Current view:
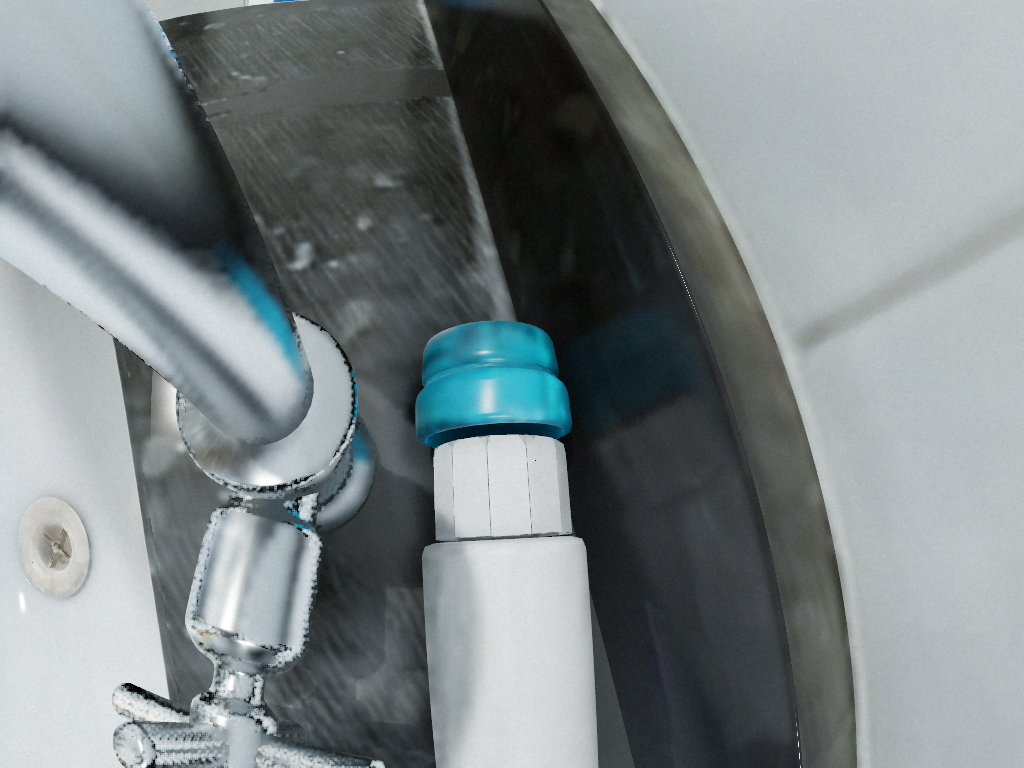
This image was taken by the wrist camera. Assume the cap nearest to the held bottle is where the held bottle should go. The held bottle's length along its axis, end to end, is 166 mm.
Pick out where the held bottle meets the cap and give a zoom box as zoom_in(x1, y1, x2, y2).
zoom_in(350, 298, 820, 768)
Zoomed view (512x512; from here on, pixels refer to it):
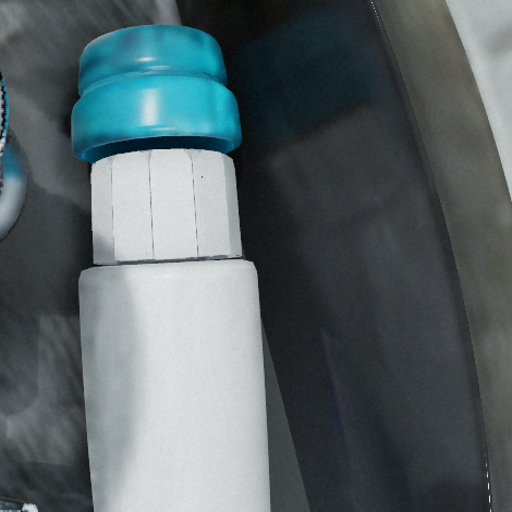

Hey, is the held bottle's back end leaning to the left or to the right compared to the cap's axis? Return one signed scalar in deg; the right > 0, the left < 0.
-1

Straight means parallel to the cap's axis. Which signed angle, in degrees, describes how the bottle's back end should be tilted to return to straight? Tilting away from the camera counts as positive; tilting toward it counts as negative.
+3°

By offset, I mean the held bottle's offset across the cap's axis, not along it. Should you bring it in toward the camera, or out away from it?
In toward the camera

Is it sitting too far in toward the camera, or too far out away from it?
Too far out away from it

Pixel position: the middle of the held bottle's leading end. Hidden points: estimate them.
[161, 166]

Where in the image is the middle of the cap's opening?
[157, 152]

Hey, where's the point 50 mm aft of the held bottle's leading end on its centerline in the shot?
[173, 380]

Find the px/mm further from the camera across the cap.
0.8

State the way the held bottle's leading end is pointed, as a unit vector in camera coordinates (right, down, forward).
[-0.06, -0.94, 0.35]

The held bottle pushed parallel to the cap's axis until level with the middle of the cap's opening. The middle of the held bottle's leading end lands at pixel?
[160, 154]

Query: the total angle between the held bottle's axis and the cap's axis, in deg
3°
